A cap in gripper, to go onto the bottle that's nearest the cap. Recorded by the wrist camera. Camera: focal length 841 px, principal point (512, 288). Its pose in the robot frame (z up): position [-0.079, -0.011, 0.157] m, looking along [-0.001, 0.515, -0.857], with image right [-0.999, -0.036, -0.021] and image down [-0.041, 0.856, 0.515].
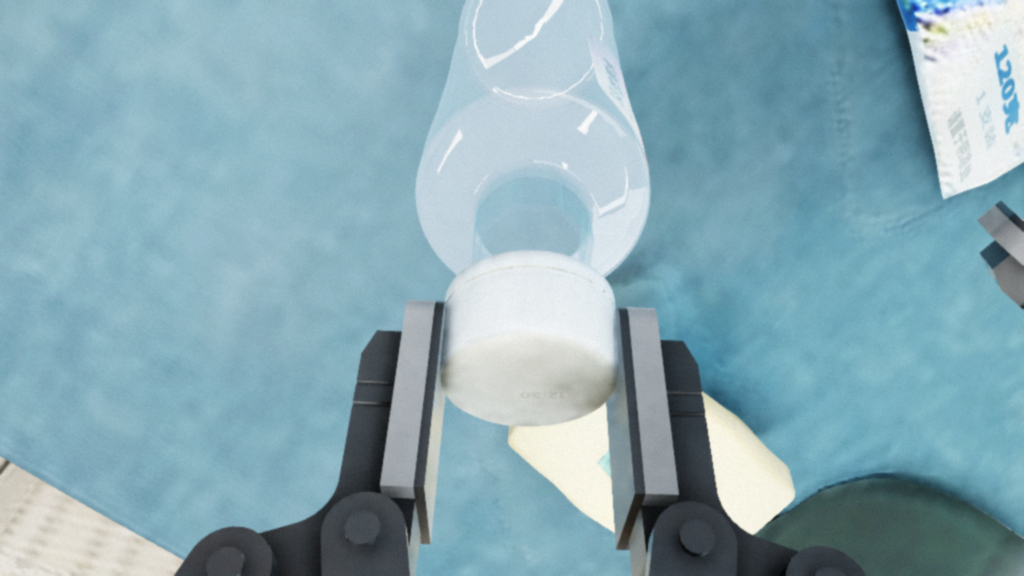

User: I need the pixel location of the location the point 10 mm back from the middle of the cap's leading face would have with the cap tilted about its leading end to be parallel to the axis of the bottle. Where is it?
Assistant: (529, 334)
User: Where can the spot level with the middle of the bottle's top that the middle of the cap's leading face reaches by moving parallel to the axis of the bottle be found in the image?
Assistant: (529, 255)
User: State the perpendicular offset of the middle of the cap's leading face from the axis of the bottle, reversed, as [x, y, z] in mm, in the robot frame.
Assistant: [-0.4, 0.7, 0.0]
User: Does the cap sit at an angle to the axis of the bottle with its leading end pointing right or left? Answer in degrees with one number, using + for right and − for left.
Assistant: 0
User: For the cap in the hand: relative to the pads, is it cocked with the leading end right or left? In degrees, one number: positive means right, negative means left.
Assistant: 0
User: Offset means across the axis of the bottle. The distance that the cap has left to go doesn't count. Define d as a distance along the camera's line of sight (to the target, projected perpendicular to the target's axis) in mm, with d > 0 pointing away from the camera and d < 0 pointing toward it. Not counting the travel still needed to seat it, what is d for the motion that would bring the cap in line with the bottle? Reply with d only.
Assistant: 0.7
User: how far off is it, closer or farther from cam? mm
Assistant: closer, 0.7 mm
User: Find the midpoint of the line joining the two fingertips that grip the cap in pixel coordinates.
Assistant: (528, 360)
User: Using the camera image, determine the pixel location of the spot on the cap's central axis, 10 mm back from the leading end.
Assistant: (529, 348)
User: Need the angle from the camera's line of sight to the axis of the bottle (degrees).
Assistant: 29
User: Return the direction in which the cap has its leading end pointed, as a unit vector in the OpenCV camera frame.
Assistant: [0.02, -0.79, 0.62]
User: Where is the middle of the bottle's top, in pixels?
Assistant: (531, 258)
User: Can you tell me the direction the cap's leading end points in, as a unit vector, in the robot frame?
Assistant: [0.01, -0.35, -0.93]
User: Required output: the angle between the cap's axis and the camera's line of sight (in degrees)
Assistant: 53
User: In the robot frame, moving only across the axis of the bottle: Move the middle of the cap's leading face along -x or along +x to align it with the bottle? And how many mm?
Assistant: 0.4 mm -x
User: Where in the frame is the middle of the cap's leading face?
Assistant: (529, 304)
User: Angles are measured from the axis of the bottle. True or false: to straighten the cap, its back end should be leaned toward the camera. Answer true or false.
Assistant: true
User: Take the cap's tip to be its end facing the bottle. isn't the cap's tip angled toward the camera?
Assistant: yes
